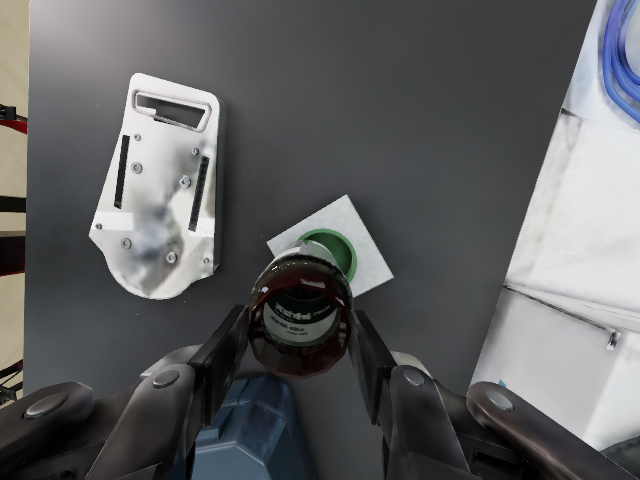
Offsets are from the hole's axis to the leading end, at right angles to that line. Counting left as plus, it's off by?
17.7 mm

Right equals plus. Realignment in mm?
17.7 mm

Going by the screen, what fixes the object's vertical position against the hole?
Bring it higher

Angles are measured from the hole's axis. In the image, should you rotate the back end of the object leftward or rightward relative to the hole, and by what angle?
Leftward, 10°
